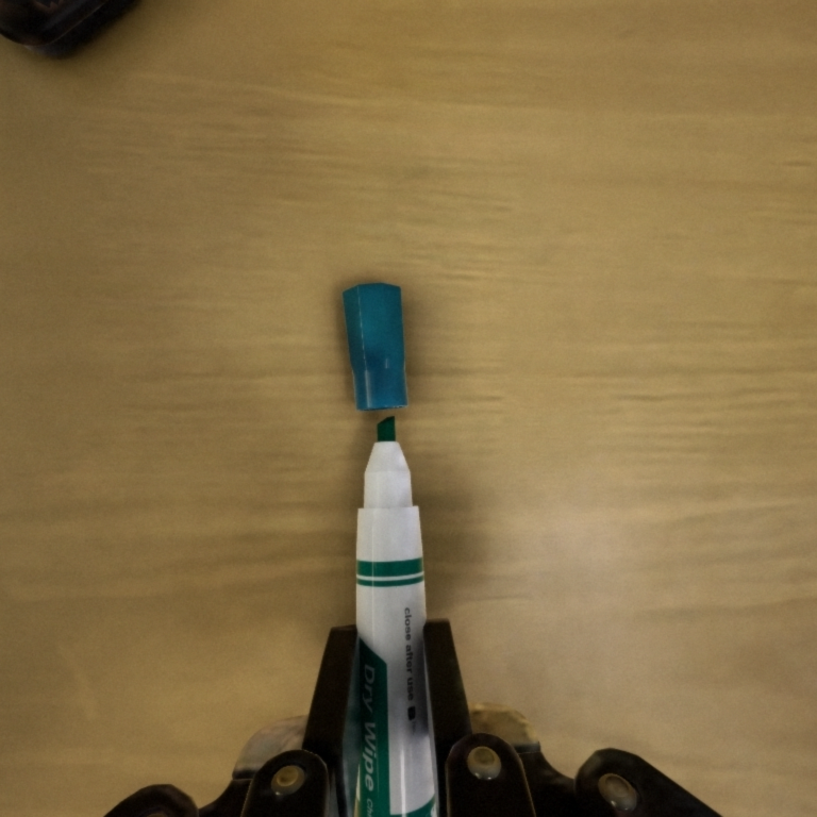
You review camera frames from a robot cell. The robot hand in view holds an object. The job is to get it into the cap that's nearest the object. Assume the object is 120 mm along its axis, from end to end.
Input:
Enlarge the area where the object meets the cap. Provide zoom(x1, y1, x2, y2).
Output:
zoom(310, 380, 440, 510)
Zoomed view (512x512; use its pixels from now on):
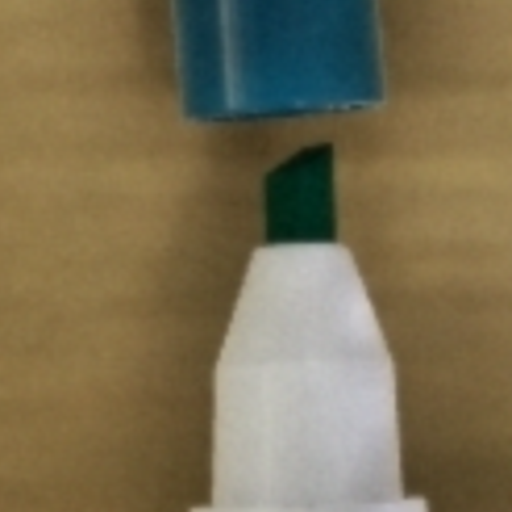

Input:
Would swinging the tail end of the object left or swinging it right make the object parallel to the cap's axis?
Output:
Right

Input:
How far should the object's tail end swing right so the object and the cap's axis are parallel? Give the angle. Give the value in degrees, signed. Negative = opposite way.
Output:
3

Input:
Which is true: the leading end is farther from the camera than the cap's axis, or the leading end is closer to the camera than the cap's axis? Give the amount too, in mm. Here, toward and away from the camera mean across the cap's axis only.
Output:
Hard to tell from this view: probably between 19 mm closer and 11 mm farther. I'd look again from closer, or from another side.

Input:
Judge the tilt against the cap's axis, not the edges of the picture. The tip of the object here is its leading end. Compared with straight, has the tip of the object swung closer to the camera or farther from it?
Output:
farther

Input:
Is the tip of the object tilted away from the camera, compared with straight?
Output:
Yes
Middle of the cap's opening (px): (284, 113)
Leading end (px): (306, 142)
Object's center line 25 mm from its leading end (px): (316, 510)
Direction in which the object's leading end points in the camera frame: [-0.04, -0.98, 0.20]
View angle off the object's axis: 80°
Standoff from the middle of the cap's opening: 2 mm
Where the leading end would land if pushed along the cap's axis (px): (303, 111)
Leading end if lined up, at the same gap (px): (287, 144)
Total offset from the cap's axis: 2 mm
